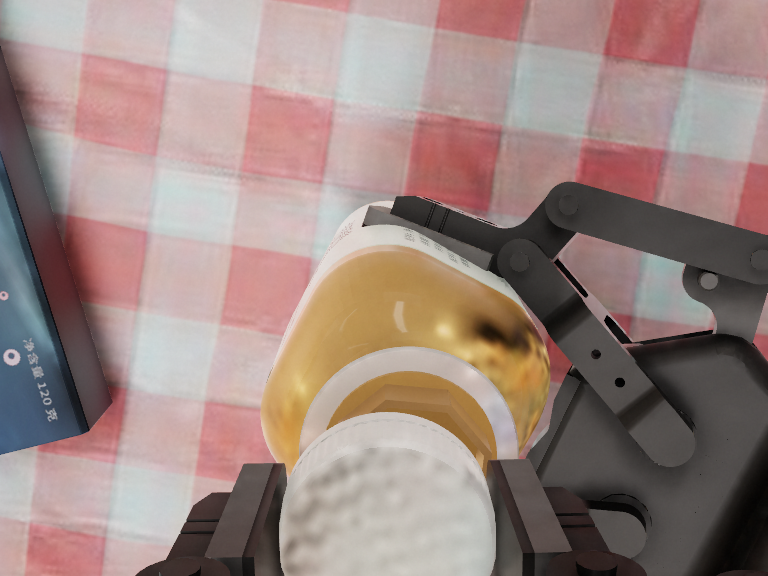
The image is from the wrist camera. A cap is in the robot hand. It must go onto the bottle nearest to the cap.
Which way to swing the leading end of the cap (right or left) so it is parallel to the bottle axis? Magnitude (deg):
Right, 0.4 degrees

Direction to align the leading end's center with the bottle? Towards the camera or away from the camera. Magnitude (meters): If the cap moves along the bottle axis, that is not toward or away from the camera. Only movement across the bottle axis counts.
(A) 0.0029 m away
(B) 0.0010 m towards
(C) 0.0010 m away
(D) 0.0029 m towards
D

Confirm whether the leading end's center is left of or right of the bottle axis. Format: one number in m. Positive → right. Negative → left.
-0.0043

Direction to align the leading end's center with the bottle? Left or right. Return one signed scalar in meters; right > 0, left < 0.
0.0043

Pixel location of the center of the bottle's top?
(410, 477)

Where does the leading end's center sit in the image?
(387, 509)

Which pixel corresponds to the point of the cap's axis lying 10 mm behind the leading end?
(387, 536)

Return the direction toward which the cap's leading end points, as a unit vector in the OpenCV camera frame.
[0.00, -0.19, 0.98]
